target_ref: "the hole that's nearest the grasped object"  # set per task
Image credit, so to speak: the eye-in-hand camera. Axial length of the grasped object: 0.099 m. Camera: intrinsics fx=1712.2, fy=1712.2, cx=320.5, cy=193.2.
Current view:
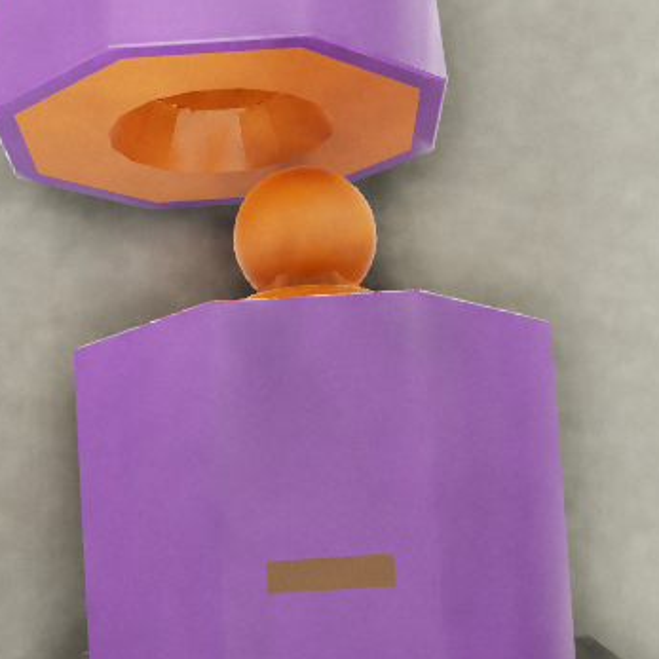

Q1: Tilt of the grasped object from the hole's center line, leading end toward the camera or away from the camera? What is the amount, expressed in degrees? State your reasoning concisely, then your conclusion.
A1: Leading end at [300, 170]
30 mm back along its center line: [325, 560]
If it were straight, that would be at [329, 560]
The difference has a component of 0.7 px toward the camera
At about 1.68 px/mm, that's 0.7 / 1.68 = 0.4 mm
Its back end leans asin(0.4 / 30) = 1° that way, so its leading end points away from the camera
Answer: Away, 1 deg
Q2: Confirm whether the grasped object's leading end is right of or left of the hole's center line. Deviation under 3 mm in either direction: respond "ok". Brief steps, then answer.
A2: Leading end at [300, 170], hole at [221, 131]
Gap along the axis ≈ 2.9 mm
Pushed straight in, it lands at [298, 136]
Its miss has a component of 75.9 px right
Scale that way ≈ 12.86 px/mm
Offset = 75.9 / 12.86 = 5.9 mm
Answer: Right
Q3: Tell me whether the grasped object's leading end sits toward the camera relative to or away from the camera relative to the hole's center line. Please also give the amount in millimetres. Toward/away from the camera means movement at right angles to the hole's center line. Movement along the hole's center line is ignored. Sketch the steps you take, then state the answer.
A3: Leading end at [300, 170], hole at [221, 131]
Gap along the axis ≈ 2.9 mm
Pushed straight in, it lands at [298, 136]
Its miss has a component of 9.5 px away from the camera
Scale that way ≈ 4.59 px/mm
Offset = 9.5 / 4.59 = 2.1 mm
Answer: Away, 2.1 mm
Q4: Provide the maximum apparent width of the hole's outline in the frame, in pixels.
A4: 215 px
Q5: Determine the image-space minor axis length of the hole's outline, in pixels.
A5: 77 px
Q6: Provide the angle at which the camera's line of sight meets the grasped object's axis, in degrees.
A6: 70 deg
